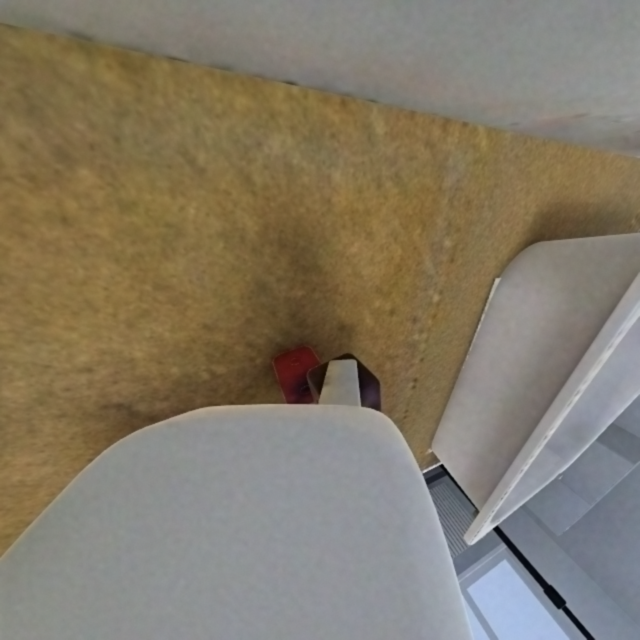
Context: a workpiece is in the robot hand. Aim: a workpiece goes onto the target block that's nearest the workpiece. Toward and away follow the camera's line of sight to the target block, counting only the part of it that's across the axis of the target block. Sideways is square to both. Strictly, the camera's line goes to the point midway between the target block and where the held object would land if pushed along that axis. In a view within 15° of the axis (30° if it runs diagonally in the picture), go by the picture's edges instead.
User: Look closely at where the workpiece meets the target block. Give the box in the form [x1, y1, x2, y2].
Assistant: [230, 300, 390, 460]
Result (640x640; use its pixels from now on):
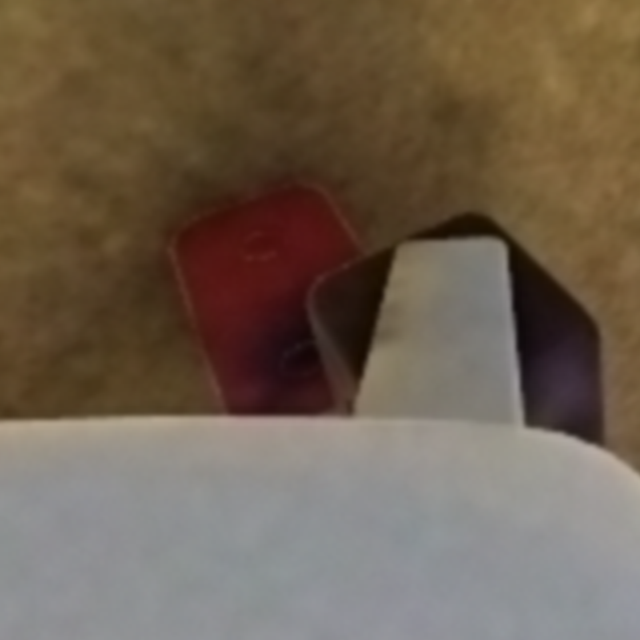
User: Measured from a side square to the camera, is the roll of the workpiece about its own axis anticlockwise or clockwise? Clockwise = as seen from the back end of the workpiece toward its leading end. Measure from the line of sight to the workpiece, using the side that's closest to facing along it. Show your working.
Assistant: Across its leading end, its midline runs from [319, 352] to [486, 271]
Square to the camera, that would run from [329, 371] to [479, 250]
So it's rolled about 19° clockwise
Answer: Clockwise
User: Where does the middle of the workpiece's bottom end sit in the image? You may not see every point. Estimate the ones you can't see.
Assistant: [405, 310]
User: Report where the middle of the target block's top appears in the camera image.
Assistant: [305, 362]
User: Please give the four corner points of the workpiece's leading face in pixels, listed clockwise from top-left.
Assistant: [299, 279], [476, 198], [494, 336], [337, 417]
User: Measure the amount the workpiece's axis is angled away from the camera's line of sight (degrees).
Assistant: 48
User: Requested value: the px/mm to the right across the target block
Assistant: 5.6
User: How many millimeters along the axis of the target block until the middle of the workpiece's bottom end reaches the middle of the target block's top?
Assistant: 3.4 mm
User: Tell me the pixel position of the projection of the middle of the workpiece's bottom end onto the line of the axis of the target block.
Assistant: [311, 375]
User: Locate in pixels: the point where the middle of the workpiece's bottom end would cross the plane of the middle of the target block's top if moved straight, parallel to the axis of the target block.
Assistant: [397, 298]
